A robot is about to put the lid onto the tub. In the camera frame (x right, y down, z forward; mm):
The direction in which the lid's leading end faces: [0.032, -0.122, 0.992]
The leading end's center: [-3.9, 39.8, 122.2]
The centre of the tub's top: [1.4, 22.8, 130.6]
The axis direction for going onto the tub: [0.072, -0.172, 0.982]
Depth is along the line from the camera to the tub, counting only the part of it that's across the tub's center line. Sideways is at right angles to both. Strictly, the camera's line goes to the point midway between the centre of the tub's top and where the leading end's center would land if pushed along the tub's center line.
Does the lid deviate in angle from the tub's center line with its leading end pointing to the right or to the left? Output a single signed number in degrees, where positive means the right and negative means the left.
-2
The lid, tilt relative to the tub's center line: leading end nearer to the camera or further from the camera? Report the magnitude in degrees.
further, 3°
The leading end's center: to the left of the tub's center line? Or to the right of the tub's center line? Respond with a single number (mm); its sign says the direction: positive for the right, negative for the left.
-2
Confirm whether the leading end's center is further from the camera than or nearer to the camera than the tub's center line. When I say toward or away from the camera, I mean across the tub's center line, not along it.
further
